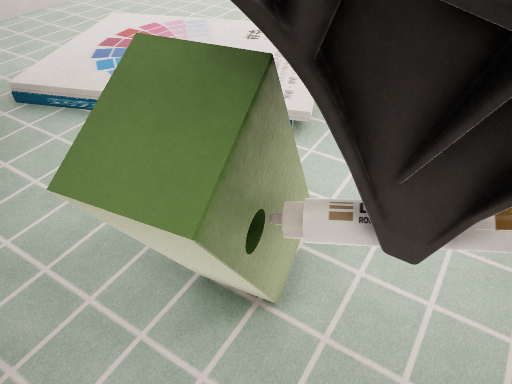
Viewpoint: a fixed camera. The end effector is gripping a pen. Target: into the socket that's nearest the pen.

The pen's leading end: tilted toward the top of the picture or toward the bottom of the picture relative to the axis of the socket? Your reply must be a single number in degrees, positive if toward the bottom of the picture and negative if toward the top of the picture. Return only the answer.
14
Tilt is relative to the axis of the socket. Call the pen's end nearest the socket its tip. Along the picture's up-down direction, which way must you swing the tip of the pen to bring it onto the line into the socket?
Upward
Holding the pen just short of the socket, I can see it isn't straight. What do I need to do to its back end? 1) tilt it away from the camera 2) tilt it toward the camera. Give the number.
2
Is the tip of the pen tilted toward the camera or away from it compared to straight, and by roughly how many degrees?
Toward the camera, 2°
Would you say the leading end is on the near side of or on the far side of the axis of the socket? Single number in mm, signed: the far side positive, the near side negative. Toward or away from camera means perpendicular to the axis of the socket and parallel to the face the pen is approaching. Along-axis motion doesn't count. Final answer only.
2.0
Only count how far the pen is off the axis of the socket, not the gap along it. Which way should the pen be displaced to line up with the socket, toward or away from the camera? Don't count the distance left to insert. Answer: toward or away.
toward
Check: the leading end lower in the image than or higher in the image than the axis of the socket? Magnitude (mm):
higher, 5.8 mm
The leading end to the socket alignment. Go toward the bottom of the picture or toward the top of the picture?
down
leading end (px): [269, 218]
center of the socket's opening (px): [255, 231]
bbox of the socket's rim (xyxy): [245, 208, 265, 254]
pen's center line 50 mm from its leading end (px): [419, 224]
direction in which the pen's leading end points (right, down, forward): [-0.97, -0.02, 0.26]
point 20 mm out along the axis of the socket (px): [309, 248]
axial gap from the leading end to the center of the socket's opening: 2.7 mm
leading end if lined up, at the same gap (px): [262, 233]
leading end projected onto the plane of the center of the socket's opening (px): [262, 216]
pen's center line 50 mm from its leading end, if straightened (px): [414, 262]
